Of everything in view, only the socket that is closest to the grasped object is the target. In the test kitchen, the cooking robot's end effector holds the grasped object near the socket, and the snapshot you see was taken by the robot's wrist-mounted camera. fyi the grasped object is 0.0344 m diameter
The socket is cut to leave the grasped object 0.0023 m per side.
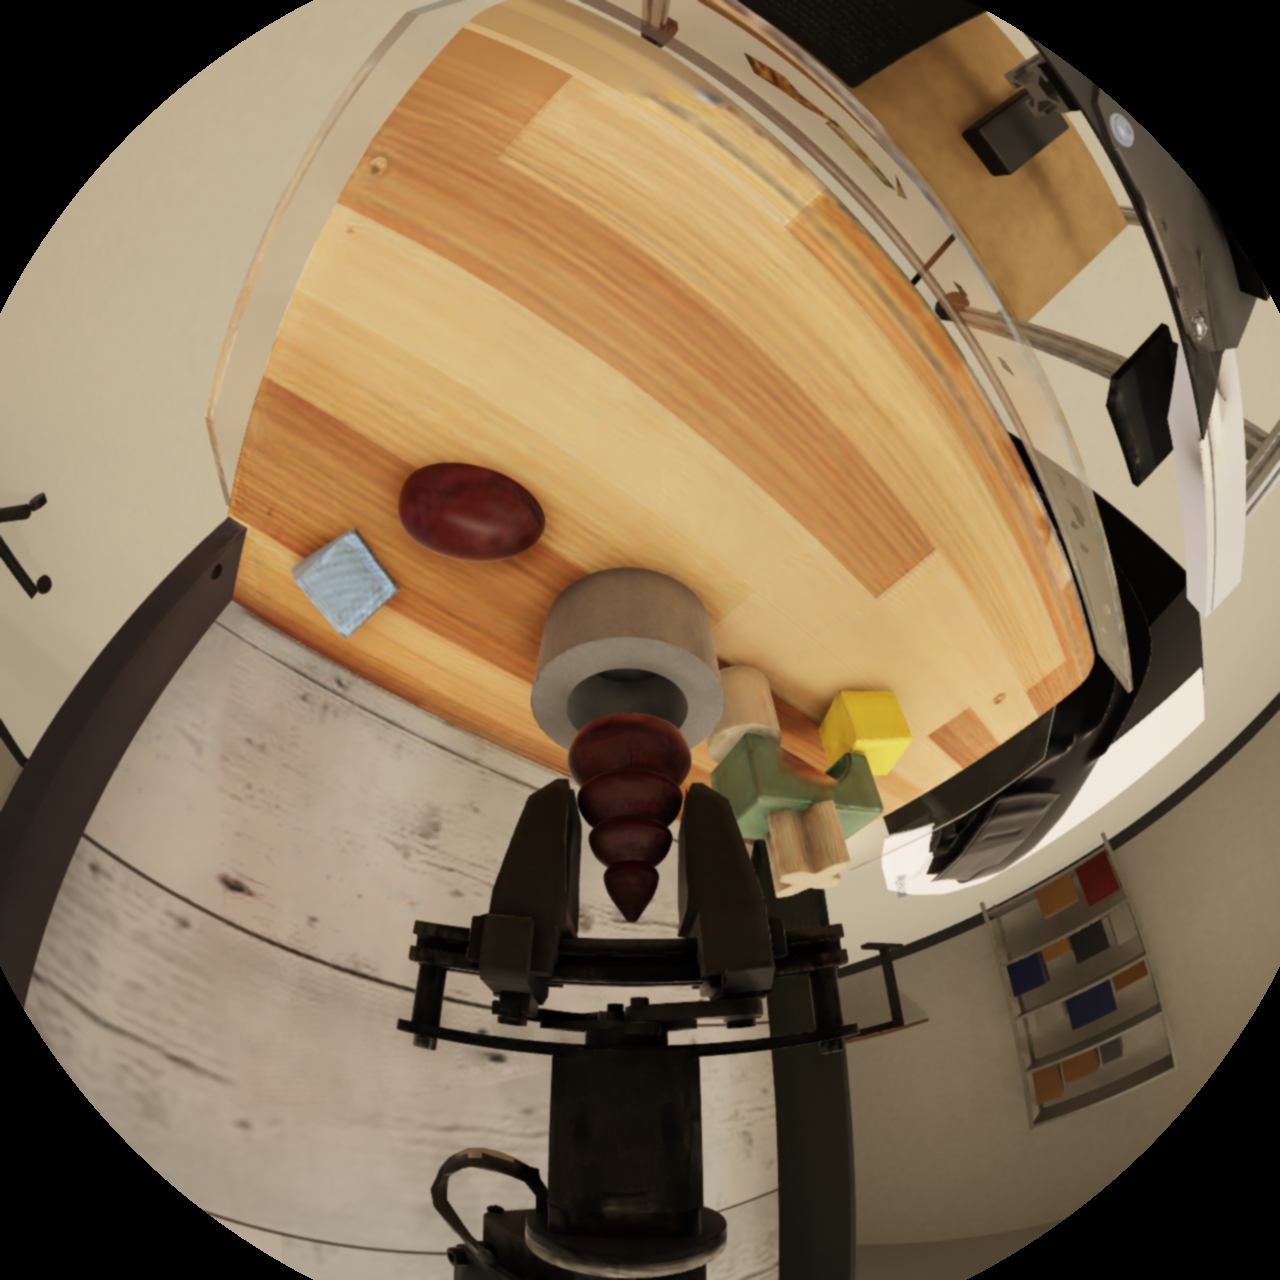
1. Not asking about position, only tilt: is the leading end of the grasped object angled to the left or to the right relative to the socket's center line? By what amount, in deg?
0.8° left

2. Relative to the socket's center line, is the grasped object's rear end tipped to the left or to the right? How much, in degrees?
0.8° right

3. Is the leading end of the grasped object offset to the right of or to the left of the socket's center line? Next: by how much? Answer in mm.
0.7 mm right

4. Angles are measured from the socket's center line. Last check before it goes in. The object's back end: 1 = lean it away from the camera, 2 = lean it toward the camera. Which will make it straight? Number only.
2

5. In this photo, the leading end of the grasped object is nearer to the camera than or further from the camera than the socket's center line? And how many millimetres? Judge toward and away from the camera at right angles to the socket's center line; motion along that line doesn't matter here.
7.3 mm nearer

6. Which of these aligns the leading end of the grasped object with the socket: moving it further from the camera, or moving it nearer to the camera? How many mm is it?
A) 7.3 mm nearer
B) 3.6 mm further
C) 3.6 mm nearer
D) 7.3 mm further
D

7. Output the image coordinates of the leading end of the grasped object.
[629, 740]

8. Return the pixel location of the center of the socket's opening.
[627, 711]

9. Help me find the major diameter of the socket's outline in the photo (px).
122

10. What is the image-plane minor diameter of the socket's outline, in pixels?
79

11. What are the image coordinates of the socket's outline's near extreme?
[627, 668]

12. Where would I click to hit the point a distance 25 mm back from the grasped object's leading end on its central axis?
[630, 819]

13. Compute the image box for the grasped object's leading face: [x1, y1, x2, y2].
[576, 708, 681, 766]

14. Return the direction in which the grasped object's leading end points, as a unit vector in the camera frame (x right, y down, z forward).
[-0.02, -0.71, 0.70]

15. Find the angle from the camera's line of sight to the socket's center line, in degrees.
49.7

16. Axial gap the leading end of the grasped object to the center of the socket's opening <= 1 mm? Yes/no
No

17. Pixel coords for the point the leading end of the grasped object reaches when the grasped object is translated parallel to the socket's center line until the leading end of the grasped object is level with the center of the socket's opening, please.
[629, 696]

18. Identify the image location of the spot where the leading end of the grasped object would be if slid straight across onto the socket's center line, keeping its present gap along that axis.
[626, 754]
